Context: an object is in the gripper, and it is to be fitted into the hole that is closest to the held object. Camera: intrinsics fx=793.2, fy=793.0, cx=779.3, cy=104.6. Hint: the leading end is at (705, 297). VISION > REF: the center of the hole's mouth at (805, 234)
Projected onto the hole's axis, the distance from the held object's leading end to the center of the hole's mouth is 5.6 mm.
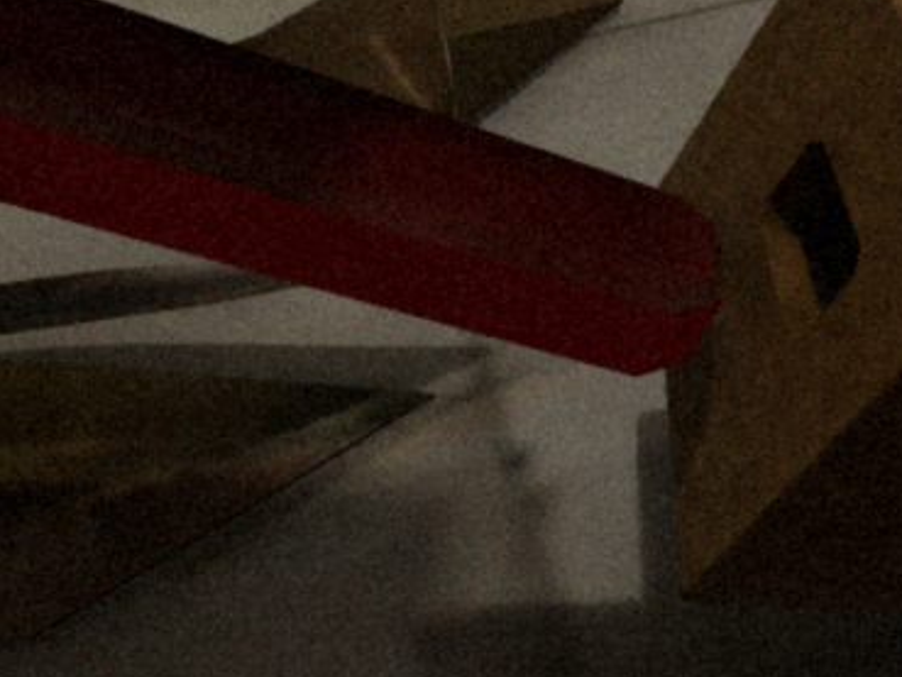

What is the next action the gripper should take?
Tilt the object's rear end 2° toward the bottom of the picture and 12° toward the viewer, pivoting on its leading end. Turn it 4° clockwise, as seen from its rear end. Move the object 10 mm toward the top of the picture and 10 mm toward the viewer. Then push it straight in.

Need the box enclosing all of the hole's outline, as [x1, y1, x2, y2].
[757, 129, 866, 351]

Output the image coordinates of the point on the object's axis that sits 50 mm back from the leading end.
(270, 159)

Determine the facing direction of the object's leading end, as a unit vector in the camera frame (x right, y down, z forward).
[0.91, 0.35, 0.24]

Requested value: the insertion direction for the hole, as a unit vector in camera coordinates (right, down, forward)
[0.84, 0.33, 0.44]

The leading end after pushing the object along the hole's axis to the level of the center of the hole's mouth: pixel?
(745, 306)

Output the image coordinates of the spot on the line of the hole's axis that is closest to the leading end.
(764, 221)

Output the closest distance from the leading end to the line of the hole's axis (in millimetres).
14 mm
